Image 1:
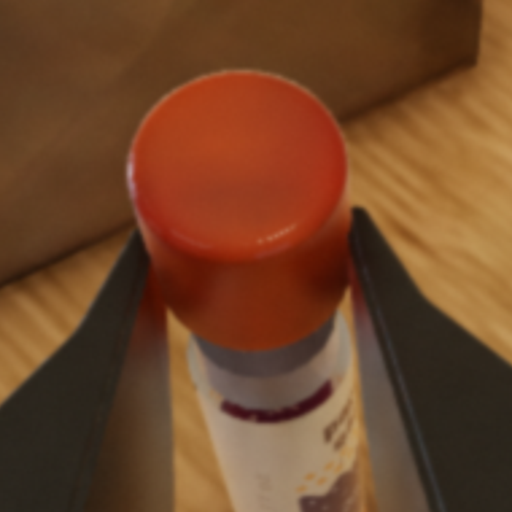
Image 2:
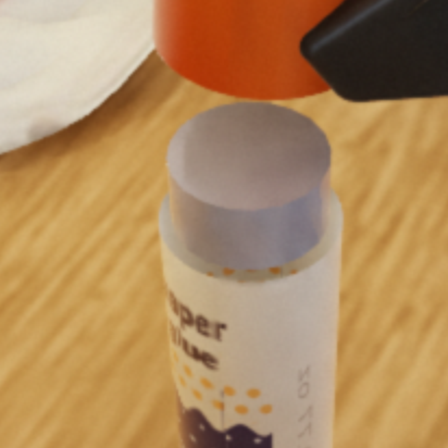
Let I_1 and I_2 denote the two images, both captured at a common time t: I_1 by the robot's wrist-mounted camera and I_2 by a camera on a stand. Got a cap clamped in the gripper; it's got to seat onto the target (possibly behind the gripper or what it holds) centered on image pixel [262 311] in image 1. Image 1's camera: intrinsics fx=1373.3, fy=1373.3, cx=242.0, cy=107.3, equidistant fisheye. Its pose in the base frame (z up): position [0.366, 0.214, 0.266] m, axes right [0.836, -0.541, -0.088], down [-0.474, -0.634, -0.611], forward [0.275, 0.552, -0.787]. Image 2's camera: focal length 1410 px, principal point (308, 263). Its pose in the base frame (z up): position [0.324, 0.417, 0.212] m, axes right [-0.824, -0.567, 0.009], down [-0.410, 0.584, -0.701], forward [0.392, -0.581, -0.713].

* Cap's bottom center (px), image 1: (254, 260)
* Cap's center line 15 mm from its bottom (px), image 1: (247, 208)
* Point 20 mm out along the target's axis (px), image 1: (251, 239)
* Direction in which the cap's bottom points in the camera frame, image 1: [0.06, 0.53, 0.84]
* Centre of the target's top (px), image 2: (248, 153)
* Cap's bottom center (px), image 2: (260, 37)
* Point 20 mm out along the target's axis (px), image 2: (245, 29)
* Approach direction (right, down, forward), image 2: [-0.01, 0.70, 0.71]
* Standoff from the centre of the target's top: 1.81 cm
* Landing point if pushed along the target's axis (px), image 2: (262, 148)
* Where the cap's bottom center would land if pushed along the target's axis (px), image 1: (264, 324)
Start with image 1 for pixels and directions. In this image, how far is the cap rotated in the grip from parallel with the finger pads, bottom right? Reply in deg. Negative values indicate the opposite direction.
-1
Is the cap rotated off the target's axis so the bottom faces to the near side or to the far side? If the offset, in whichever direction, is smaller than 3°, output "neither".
Far side
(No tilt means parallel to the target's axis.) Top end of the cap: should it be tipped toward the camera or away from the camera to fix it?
away
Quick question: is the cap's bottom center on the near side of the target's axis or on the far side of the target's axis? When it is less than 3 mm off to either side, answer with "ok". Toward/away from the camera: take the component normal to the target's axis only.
ok
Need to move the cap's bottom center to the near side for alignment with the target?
No
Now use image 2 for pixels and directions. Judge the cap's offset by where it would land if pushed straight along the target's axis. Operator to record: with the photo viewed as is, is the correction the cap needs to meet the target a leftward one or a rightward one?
Leftward
